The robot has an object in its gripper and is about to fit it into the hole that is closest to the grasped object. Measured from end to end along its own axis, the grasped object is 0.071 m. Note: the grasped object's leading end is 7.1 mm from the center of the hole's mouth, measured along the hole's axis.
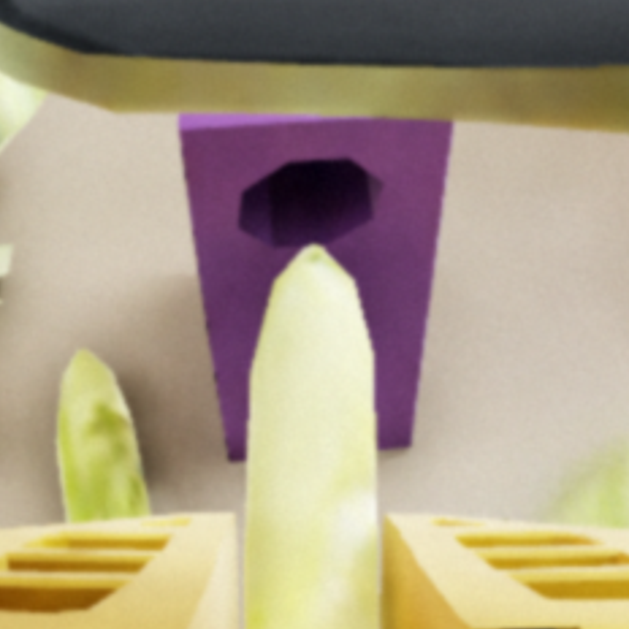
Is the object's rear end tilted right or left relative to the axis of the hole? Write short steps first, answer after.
Leading end at (313,248)
30 mm back along its center line: (309,504)
If it were straight, that would be at (338,477)
The difference has a component of 32.6 px left
At about 9.85 px/mm, that's 32.6 / 9.85 = 3.3 mm
Its rear end leans asin(3.3 / 30) = 6° that way, so its leading end points right
Answer: left
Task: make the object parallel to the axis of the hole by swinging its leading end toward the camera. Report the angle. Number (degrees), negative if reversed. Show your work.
If it were straight, the object would be seen about 48° from end-on
It's seen about 62° from end-on
Its rear end leans 62 - 48 = 14° away from the camera, so its leading end points toward the camera
Answer: -14
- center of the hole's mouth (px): (309,204)
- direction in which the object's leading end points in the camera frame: [-0.03, -0.95, 0.30]
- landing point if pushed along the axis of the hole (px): (308,204)
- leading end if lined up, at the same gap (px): (313,248)
